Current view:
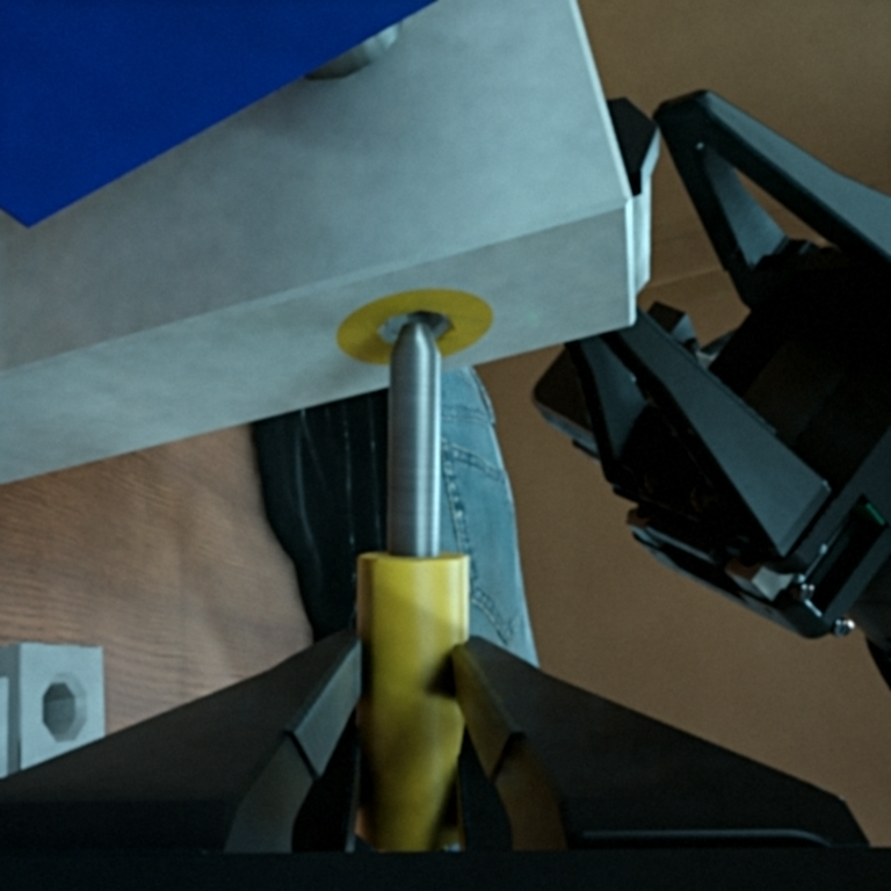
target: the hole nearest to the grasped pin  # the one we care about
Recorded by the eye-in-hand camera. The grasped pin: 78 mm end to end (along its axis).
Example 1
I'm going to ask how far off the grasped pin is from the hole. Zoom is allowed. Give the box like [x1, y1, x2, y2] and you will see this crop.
[220, 230, 530, 540]
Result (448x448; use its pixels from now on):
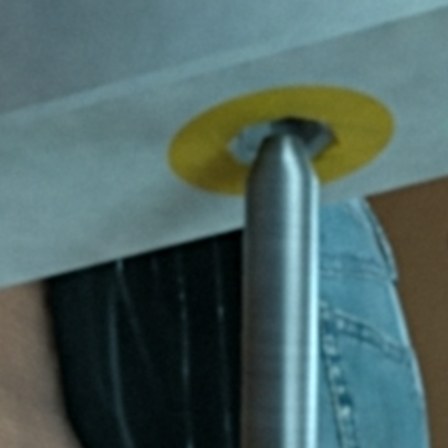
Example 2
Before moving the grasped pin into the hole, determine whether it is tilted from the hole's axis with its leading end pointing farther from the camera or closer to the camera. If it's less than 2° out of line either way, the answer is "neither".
closer
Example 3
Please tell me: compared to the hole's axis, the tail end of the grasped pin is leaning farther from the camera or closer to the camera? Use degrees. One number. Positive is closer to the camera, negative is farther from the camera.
-15
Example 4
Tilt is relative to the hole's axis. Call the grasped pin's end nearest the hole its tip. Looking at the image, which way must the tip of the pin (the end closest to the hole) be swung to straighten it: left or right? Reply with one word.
left
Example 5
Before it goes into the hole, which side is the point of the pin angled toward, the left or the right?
It's angled toward the right.
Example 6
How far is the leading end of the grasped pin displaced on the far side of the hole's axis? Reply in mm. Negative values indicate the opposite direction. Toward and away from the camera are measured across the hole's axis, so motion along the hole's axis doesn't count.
-4.6
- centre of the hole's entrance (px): (281,144)
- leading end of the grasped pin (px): (281,136)
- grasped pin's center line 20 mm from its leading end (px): (280,320)
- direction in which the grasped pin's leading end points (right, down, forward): [0.00, -1.00, 0.05]
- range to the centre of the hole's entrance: 13.2 cm
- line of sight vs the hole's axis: 64°
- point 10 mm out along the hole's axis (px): (295,225)
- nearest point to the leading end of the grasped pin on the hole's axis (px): (283,155)
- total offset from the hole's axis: 4.6 mm
